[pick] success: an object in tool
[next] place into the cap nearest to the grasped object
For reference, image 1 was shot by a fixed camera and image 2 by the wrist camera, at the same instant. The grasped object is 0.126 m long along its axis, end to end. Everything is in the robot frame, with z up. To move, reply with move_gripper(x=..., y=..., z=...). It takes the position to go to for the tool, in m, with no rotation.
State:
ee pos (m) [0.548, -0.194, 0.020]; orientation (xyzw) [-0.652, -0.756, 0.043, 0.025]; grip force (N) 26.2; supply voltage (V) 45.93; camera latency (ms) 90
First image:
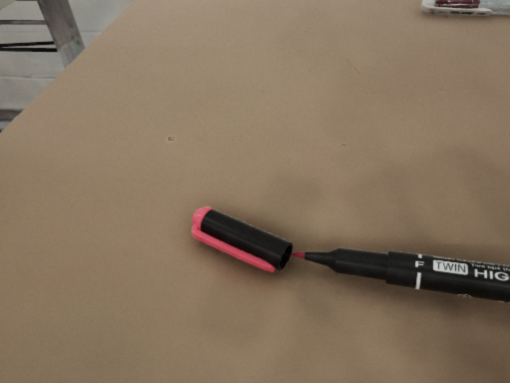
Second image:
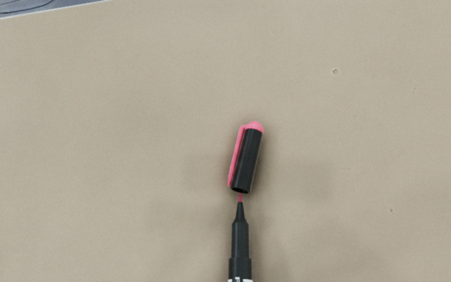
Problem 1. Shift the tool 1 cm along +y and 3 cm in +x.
move_gripper(x=0.578, y=-0.184, z=0.020)
